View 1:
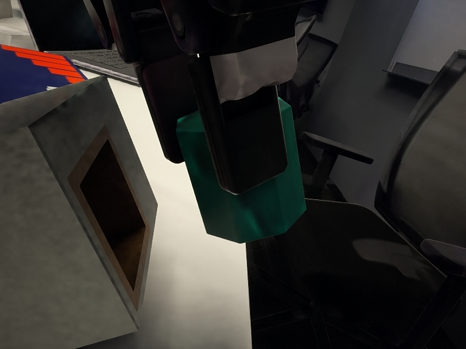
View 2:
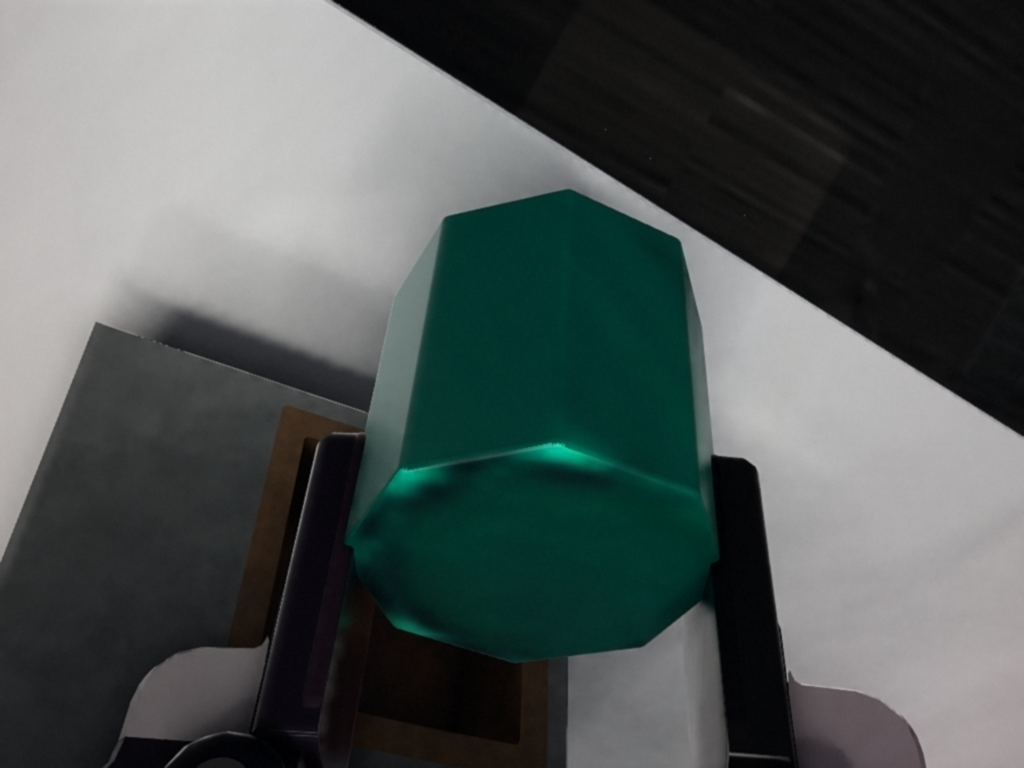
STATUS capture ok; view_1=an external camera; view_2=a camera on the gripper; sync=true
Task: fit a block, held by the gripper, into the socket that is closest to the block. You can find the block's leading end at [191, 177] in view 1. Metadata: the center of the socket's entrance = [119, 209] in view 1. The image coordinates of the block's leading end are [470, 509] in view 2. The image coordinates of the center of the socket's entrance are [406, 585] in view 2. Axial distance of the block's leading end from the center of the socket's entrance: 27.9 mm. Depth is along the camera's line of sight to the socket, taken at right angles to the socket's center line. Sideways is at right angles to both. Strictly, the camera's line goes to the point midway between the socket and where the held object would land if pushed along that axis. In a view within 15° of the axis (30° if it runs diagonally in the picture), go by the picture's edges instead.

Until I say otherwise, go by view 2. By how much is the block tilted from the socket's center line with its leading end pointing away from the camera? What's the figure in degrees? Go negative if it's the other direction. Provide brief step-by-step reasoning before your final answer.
If it were straight, the block would be seen about 40° from end-on
It's seen about 42° from end-on
Its tail end leans 42 - 40 = 2° away from the camera, so its leading end points toward the camera
So: -2
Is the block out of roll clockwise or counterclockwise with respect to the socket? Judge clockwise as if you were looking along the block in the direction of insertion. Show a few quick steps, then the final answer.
Across its leading end, its midline runs from [404, 485] to [533, 532]
Matched to the socket, that would run from [403, 488] to [533, 529]
So it's rolled about 3° clockwise
So: Clockwise
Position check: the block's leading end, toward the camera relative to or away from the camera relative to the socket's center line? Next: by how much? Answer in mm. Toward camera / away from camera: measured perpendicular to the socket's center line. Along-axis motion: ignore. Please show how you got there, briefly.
View 2: leading end at [470, 509], socket at [406, 585]
View 1: leading end at [191, 177], socket at [119, 209]
Let g be the gap along the axis, d the offset away from view 2's camera, and s the offset to the right in view 2
s ≈ -0.3 mm
In view 2 it looks 12.5 mm out along the axis: 0.58 g + 0.82 d = 12.5
In view 1 it looks 26.6 mm out along the axis: 0.95 g - 0.02 d - 0.32 s = 26.6
Solving: g = 27.8 mm, d = -4.4 mm
So: Toward, 4.4 mm
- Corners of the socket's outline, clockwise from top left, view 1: [107, 138], [146, 226], [133, 292], [78, 183]
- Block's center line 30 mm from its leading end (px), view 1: [272, 156]
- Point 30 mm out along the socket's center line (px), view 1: [200, 187]
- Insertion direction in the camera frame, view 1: [-0.96, 0.27, -0.01]
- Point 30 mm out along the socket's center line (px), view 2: [495, 483]
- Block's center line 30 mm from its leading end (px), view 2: [588, 371]
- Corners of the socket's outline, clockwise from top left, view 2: [303, 433], [527, 505], [519, 751], [252, 687]
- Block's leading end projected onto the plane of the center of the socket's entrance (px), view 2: [388, 602]
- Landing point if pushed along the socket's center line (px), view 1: [117, 198]
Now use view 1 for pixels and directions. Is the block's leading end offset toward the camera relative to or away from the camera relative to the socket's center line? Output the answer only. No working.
Away
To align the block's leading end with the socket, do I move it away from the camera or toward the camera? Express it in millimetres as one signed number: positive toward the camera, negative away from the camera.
0.7
